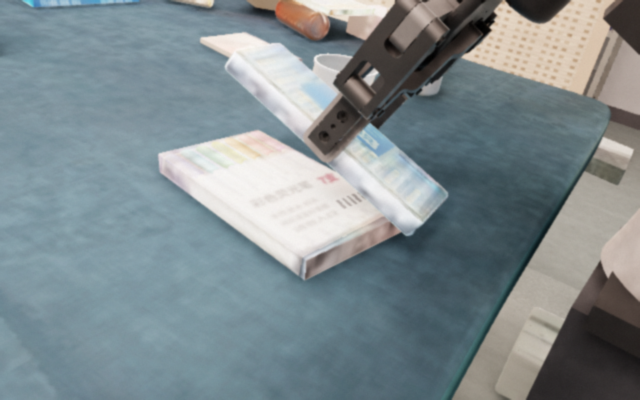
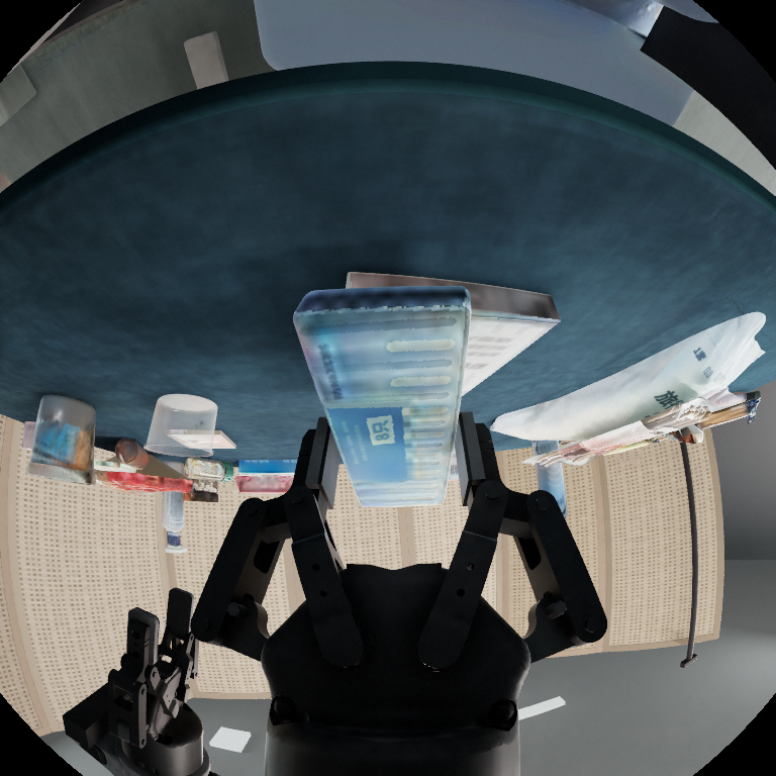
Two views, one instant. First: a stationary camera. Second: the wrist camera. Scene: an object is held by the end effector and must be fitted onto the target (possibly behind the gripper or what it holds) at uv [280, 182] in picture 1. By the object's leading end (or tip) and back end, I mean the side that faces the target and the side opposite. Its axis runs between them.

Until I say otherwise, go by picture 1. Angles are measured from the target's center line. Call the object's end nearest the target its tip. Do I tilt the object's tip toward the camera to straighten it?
Yes.
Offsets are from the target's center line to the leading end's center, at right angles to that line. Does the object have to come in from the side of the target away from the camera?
Yes
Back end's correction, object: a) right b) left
b
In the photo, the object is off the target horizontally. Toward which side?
The right side
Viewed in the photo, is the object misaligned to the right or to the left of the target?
Right
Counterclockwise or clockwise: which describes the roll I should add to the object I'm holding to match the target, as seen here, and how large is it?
Clockwise, 15°.
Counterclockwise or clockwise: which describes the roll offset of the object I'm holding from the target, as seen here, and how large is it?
Counterclockwise, 15°.
